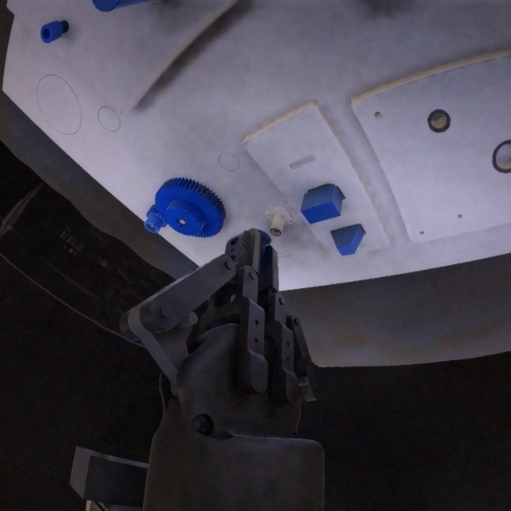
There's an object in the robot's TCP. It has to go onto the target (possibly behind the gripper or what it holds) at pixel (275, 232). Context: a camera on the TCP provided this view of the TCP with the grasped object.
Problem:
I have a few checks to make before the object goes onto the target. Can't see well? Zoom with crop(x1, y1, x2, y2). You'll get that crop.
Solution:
crop(220, 160, 320, 260)
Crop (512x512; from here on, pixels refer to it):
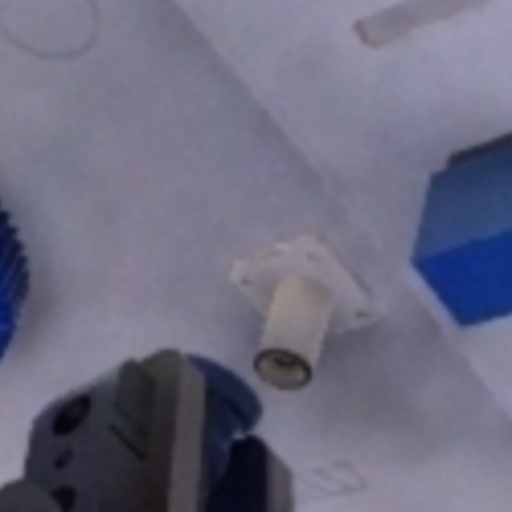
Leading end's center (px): [220, 384]
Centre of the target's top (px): [282, 371]
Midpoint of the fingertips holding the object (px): [172, 469]
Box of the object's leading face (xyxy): [175, 350, 266, 416]
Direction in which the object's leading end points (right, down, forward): [0.52, -0.81, 0.27]
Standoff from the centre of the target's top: 5 mm
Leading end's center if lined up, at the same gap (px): [273, 398]
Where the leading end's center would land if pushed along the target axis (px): [229, 356]
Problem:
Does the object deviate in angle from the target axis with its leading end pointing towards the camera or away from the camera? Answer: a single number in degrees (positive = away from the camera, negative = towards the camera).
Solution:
-16
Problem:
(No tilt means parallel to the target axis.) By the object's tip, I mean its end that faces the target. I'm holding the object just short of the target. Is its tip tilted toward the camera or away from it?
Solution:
Toward the camera.
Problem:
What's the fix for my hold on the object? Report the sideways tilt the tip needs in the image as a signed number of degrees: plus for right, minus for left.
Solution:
-14°
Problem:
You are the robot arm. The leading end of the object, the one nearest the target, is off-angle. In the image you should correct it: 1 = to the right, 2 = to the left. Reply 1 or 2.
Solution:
2
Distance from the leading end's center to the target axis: 8 mm
